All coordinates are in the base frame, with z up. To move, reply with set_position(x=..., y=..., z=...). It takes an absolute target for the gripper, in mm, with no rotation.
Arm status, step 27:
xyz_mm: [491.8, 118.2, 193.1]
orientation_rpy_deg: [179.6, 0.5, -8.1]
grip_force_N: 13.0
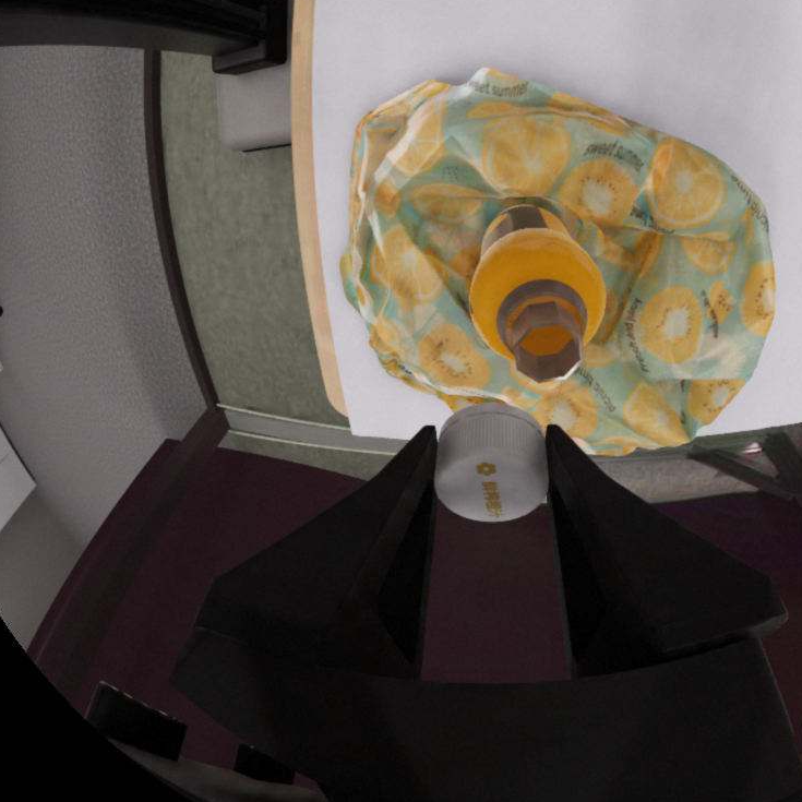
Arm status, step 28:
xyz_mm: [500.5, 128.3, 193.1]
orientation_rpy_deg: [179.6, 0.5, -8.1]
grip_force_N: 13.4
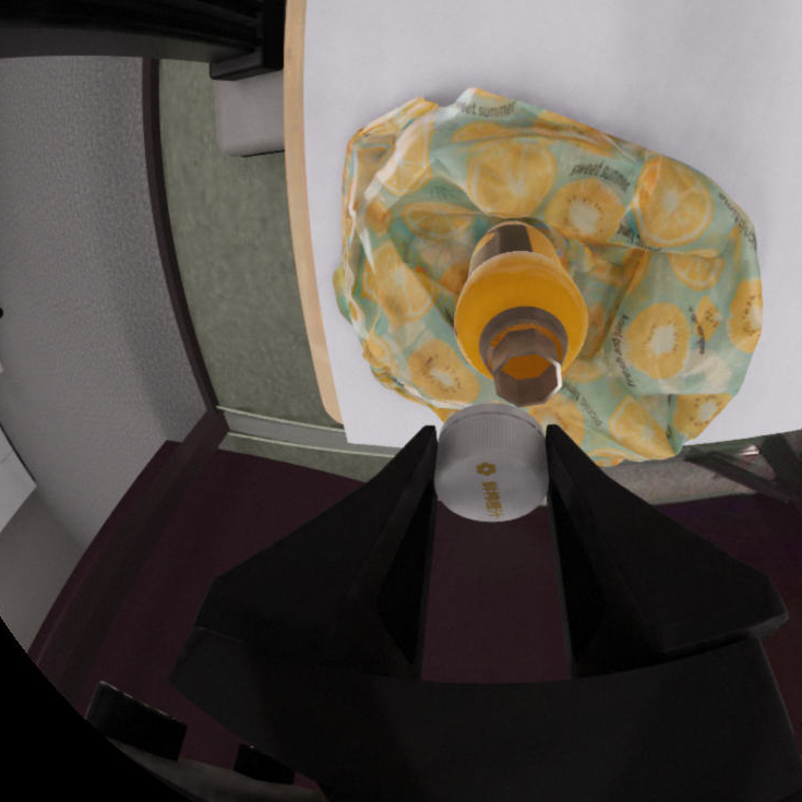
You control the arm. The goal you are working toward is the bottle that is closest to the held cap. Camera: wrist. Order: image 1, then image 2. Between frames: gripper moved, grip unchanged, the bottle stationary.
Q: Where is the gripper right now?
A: [500.5, 128.3, 193.1]
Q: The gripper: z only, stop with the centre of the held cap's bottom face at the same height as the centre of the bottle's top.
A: set_position(x=500.5, y=128.3, z=161.0)
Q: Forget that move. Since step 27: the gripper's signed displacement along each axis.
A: [8.7, 10.1, 0.0]
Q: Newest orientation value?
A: [179.6, 0.5, -8.1]
